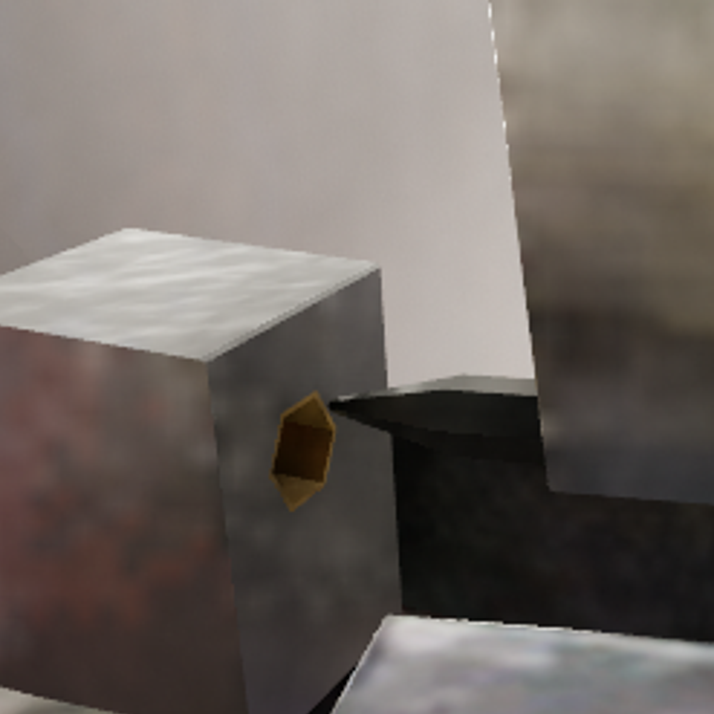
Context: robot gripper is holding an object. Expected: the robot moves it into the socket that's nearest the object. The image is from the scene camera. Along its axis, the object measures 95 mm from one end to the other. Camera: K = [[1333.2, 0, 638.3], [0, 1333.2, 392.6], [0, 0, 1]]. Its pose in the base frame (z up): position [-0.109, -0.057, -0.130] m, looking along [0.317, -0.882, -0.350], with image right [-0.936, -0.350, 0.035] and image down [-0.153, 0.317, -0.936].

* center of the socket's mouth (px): (303, 451)
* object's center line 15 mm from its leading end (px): (467, 415)
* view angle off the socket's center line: 58°
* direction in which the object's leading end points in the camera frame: [-0.94, -0.06, 0.34]
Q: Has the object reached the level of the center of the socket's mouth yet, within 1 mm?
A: yes
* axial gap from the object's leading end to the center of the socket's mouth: 1 mm
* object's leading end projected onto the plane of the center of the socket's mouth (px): (323, 404)
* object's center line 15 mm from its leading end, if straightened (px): (467, 430)
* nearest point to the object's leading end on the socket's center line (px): (310, 452)
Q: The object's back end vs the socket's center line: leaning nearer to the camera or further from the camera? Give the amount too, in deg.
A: nearer, 2°
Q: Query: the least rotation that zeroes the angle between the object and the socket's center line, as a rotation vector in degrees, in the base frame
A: [0, -5, 0]
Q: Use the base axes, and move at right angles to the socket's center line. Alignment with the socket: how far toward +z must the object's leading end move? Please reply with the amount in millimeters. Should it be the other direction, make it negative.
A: -4
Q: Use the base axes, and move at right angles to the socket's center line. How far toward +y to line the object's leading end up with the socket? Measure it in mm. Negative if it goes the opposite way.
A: +4
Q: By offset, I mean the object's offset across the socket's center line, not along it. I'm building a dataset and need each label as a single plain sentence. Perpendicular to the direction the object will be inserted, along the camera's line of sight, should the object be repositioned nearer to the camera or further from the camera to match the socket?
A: It should be repositioned nearer to the camera.
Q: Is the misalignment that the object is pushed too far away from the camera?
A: Yes
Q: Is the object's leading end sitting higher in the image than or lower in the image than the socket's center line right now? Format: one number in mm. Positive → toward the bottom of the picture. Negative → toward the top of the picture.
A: -5
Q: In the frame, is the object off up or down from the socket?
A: up
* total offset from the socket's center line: 5 mm
